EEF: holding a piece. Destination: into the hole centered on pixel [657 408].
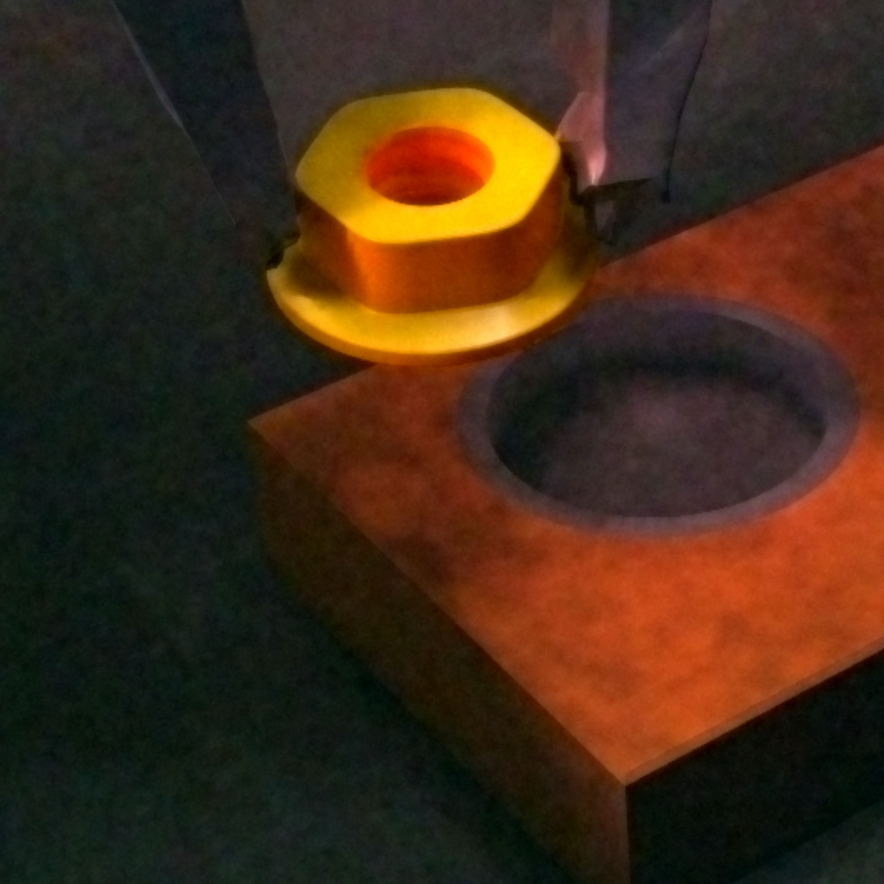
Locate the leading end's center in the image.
x=434, y=262

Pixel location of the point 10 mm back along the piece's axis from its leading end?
x=429, y=185

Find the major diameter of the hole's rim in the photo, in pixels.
343

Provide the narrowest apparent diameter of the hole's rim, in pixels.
207

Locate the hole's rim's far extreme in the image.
x=646, y=310

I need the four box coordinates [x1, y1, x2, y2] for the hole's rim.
[486, 309, 829, 517]

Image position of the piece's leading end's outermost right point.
x=600, y=255

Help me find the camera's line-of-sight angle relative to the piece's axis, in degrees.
51.3

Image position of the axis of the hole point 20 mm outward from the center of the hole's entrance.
x=651, y=259

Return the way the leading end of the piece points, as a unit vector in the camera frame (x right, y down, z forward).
[0.01, 0.78, 0.63]

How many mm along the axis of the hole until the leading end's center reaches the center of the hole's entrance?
26.6 mm

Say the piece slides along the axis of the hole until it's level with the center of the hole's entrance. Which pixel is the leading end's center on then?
x=452, y=464

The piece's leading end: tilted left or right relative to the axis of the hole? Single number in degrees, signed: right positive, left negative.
-1.6

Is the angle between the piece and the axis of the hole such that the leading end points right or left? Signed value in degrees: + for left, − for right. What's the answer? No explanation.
1.6

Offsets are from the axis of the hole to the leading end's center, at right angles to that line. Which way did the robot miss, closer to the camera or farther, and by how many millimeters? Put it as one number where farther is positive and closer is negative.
-7.7 mm

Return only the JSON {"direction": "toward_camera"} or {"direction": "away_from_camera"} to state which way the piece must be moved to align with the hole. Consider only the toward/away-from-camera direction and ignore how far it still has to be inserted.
{"direction": "away_from_camera"}

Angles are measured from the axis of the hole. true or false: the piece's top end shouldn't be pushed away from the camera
false
